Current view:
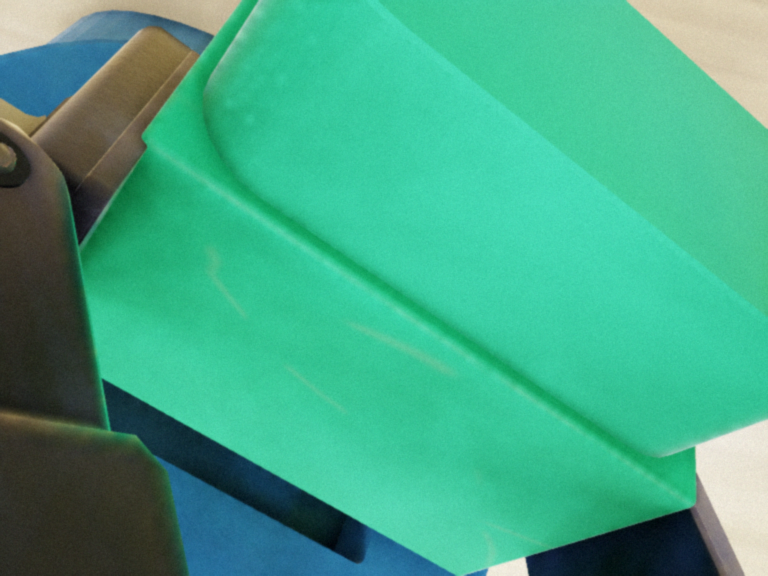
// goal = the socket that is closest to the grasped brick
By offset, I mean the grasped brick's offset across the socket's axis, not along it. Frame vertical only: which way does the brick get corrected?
Toward the top
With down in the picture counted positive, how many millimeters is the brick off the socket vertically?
4.6 mm
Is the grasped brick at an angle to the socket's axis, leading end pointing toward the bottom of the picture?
Yes
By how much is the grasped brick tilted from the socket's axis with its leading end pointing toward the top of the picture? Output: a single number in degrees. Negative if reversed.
-7
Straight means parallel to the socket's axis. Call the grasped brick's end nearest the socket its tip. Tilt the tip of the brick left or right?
Right
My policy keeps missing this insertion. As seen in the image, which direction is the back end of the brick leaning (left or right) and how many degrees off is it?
Right, 2 degrees
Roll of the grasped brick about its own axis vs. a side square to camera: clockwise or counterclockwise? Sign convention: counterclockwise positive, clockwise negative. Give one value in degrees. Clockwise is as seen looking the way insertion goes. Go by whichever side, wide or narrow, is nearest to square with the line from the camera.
26
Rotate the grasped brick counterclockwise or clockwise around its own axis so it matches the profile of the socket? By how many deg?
0 degrees
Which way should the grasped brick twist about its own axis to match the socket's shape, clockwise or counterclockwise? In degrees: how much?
0 degrees
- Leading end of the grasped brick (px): (303, 367)
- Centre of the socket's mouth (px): (224, 363)
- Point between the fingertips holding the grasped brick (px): (376, 270)
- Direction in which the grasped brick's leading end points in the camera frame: [-0.56, 0.44, 0.70]
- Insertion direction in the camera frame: [-0.53, 0.34, 0.78]
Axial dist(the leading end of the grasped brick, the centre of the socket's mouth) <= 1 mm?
No
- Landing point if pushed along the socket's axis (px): (251, 397)
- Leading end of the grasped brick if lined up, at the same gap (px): (272, 328)
